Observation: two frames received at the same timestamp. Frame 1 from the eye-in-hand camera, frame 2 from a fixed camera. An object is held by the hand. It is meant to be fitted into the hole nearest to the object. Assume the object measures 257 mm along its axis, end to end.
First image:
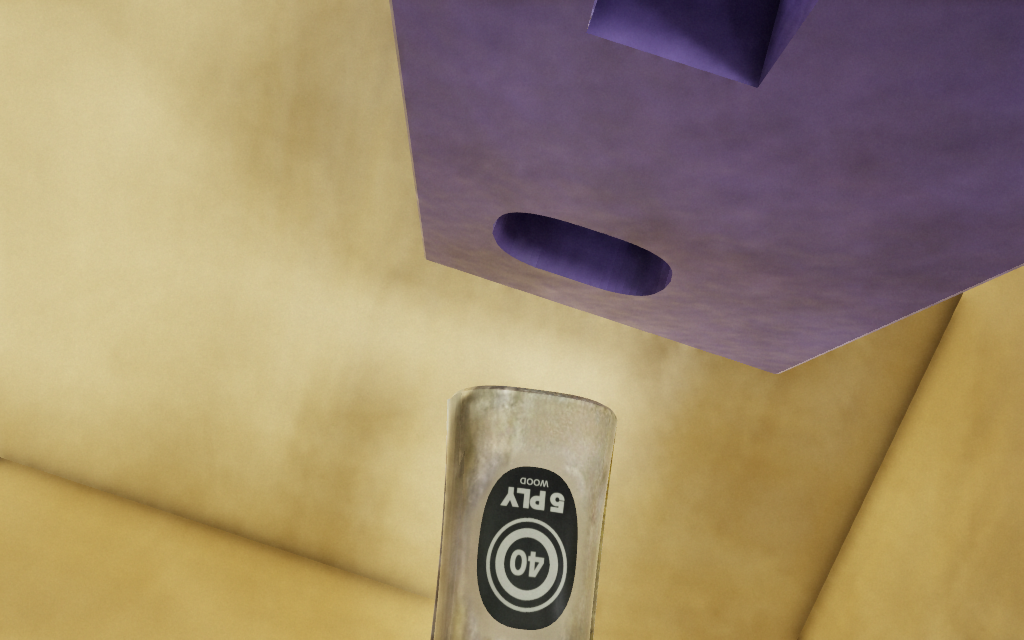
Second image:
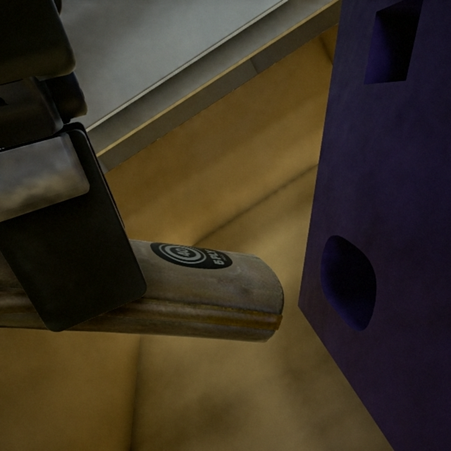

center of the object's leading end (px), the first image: (531, 411)
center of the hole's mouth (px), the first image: (580, 257)
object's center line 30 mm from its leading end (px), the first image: (513, 566)
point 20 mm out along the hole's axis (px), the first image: (551, 347)
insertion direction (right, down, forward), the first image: [0.31, -0.91, 0.27]
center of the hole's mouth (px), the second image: (344, 280)
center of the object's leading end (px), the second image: (258, 295)
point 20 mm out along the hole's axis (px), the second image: (292, 282)
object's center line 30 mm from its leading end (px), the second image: (177, 286)
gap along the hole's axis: 32.3 mm
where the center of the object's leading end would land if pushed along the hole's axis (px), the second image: (342, 291)
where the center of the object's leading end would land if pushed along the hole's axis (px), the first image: (577, 265)

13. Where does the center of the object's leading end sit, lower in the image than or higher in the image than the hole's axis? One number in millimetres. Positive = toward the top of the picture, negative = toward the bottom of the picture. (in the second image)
-4.2

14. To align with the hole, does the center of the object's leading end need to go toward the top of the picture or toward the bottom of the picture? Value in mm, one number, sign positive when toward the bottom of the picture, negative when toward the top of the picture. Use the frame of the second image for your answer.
-4.2

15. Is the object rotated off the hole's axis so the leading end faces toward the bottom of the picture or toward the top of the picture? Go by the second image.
down

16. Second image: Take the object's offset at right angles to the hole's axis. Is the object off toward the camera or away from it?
away

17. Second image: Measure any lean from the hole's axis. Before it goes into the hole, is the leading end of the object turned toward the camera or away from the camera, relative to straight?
away
